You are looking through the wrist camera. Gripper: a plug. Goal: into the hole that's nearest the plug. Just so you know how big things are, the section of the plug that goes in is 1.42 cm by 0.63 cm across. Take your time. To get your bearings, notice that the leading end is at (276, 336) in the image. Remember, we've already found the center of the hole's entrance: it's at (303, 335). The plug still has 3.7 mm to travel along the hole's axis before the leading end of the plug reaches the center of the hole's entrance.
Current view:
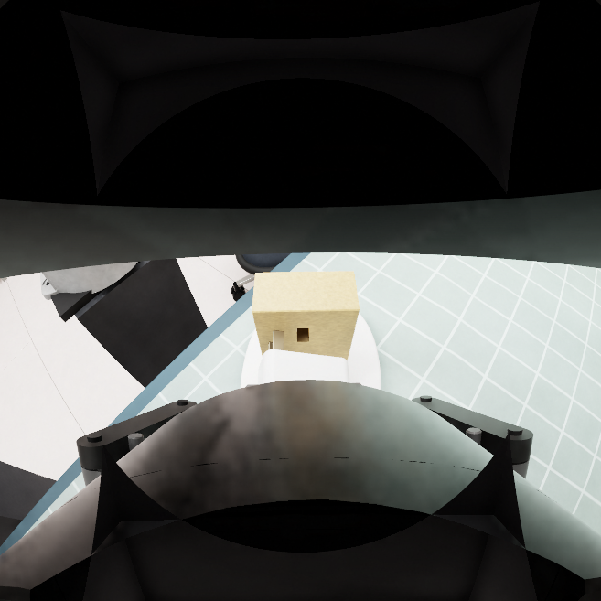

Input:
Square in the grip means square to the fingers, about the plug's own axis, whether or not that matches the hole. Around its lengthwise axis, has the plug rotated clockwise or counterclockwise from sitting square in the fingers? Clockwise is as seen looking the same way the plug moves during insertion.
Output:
Clockwise

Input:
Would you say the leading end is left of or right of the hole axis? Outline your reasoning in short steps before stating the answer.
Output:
Leading end at (276, 336), hole at (303, 335)
Gap along the axis ≈ 3.7 mm
Pushed straight in, it lands at (276, 331)
Its miss has a component of 26.6 px left
Scale that way ≈ 1.74 px/mm
Offset = 26.6 / 1.74 = 15.3 mm
So: Left

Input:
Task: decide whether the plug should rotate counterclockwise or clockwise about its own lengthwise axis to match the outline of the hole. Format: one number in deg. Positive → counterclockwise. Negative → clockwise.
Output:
16

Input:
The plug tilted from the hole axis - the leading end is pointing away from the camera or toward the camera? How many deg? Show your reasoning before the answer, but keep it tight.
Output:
If it were straight, the plug would be seen about 59° from end-on
It's seen about 58° from end-on
Its rear end leans 59 - 58 = 1° toward the camera, so its leading end points away from the camera
So: Away, 1 degree

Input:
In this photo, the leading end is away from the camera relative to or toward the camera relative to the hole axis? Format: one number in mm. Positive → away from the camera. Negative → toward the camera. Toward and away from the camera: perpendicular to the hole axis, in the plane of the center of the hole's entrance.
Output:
-4.3

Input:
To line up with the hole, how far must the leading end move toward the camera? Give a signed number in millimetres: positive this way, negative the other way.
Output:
-4.3

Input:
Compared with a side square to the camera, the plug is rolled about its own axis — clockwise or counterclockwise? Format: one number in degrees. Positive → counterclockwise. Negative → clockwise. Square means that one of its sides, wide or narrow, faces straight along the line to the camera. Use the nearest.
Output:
-11

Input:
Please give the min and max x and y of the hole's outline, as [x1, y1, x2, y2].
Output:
[296, 328, 309, 341]

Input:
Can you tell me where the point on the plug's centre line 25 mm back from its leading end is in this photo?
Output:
(275, 377)

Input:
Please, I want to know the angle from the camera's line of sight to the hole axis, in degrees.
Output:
59 degrees

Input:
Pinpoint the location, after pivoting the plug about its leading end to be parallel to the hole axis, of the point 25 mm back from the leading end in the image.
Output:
(275, 377)

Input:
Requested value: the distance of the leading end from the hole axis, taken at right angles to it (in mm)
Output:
15.9 mm
